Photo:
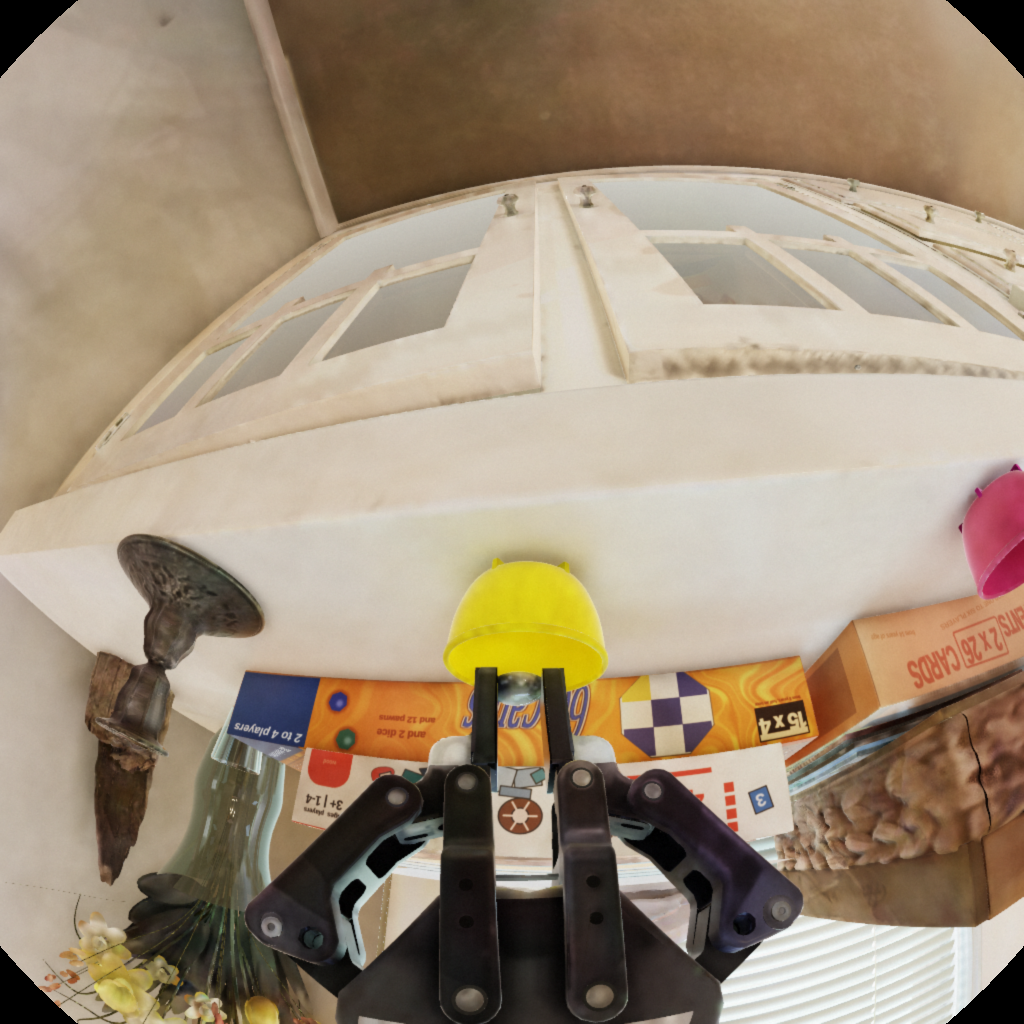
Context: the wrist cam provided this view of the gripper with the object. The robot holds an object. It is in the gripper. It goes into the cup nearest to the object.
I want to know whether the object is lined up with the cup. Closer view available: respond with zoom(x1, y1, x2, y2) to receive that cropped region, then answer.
zoom(390, 500, 680, 790)
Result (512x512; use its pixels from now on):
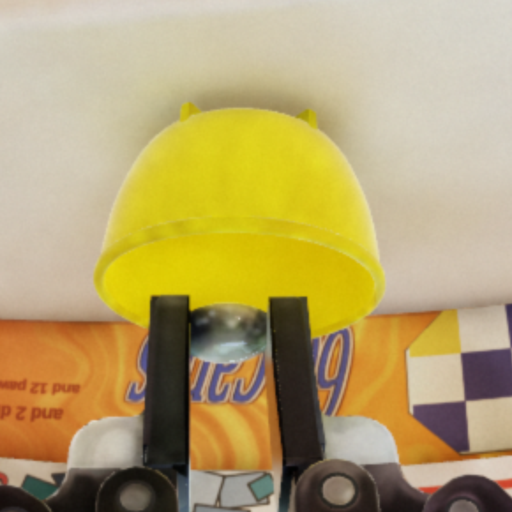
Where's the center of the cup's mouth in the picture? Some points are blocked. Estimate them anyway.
[238, 296]
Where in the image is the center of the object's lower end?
[225, 317]
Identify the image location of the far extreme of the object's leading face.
[225, 338]
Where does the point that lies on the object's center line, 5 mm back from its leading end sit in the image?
[226, 340]
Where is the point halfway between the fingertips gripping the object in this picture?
[226, 327]
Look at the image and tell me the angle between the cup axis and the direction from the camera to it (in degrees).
66°
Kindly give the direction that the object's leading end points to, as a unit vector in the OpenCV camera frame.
[-0.02, -0.65, 0.76]
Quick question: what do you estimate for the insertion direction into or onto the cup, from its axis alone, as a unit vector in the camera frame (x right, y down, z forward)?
[0.05, -0.73, 0.69]
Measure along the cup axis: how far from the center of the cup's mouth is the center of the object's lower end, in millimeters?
5 mm
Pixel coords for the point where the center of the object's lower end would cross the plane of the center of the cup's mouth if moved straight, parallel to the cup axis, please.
[226, 295]
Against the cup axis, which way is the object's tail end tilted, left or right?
right
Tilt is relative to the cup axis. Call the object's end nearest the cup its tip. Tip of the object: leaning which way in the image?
Left
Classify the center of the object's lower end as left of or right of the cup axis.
left
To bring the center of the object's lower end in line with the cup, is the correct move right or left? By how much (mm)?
right, 2 mm
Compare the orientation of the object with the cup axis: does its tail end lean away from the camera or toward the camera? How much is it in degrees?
toward, 6°
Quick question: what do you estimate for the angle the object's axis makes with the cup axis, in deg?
7°
